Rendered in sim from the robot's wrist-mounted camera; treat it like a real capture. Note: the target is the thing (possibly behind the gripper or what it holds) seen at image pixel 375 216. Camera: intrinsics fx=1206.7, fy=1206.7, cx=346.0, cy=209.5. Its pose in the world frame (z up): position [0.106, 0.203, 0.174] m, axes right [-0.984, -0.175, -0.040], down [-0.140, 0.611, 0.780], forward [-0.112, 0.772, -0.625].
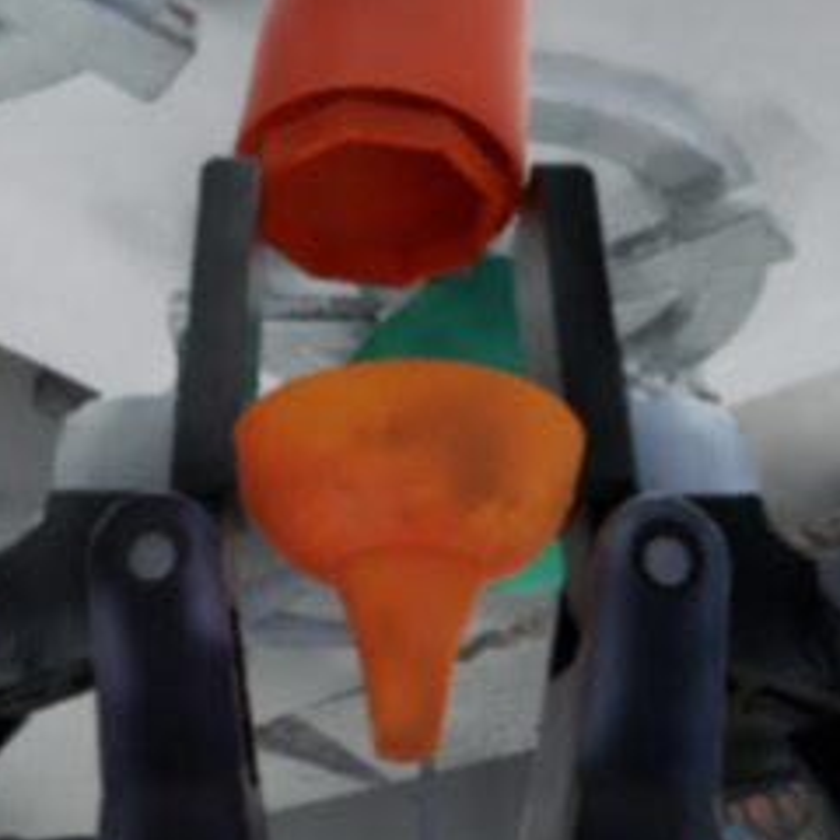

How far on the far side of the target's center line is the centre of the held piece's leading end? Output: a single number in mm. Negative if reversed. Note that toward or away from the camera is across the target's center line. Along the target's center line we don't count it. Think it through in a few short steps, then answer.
Leading end at (405, 448), target at (375, 216)
Gap along the axis ≈ 28.6 mm
Pushed straight on, it lands at (407, 224)
Its miss has a component of 8.0 px to the far side
Scale that way ≈ 5.39 px/mm
Offset = 8.0 / 5.39 = 1.5 mm
Answer: 1.5

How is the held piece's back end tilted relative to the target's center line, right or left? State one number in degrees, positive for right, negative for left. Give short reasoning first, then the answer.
Leading end at (405, 448)
20 mm back along its center line: (415, 648)
If it were straight, that would be at (403, 648)
The difference has a component of 12.0 px right
At about 11.11 px/mm, that's 12.0 / 11.11 = 1.1 mm
Its back end leans asin(1.1 / 20) = 3° that way, so its leading end points left
Answer: 3

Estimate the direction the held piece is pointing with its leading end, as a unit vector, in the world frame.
[0.05, 0.02, -1.00]

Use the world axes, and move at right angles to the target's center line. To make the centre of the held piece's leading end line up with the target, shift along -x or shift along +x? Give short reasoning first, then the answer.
Move right ≈ -3.7 mm, along [-0.98, -0.19, 0.00]
Move to the far side ≈ -1.5 mm, along [-0.19, 0.98, 0.00]
x: -3.7 × -0.98 + -1.5 × -0.19 = 3.9 mm
Answer: +x

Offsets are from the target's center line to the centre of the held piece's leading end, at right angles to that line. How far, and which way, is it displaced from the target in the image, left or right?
3.7 mm right

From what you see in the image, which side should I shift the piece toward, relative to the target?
The left

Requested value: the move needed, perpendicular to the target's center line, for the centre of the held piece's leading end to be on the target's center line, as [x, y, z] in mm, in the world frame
[3.9, -0.7, 0.0]
